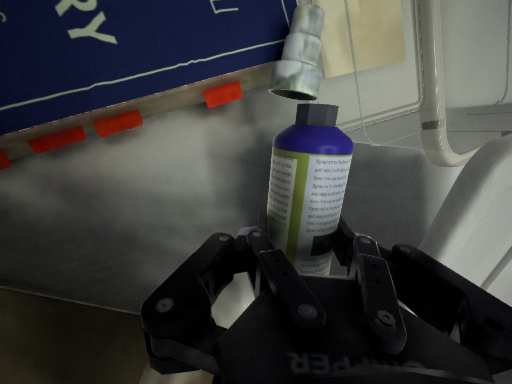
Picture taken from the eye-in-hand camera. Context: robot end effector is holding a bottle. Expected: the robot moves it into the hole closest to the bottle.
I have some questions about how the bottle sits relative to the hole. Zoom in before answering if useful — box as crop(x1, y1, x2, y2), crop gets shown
crop(230, 80, 410, 260)
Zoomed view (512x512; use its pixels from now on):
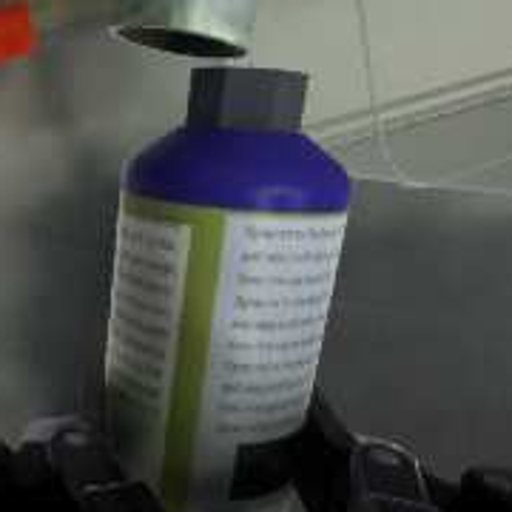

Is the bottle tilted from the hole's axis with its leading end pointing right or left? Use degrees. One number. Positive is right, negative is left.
-6

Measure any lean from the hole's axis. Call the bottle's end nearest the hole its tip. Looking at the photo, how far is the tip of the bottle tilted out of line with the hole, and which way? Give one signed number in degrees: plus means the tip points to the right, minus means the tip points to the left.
-6°

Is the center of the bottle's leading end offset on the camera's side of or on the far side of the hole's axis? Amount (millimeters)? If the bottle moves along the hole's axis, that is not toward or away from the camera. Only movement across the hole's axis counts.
Can't tell exactly from this view: probably between 7.0 mm to the camera's side and 8.0 mm to the far side. I'd look again from closer, or from another side.

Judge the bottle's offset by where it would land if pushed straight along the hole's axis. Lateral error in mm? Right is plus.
16.6 mm
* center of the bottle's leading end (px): (248, 72)
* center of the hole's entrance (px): (176, 42)
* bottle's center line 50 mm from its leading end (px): (216, 295)
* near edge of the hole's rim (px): (175, 30)
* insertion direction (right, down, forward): [0.18, -0.94, -0.28]
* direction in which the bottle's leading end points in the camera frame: [0.06, -0.95, -0.31]
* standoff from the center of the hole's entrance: 3.7 mm
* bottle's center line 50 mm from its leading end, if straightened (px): (193, 293)
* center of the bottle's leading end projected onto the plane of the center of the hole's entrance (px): (252, 54)
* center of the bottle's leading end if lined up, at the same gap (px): (172, 60)
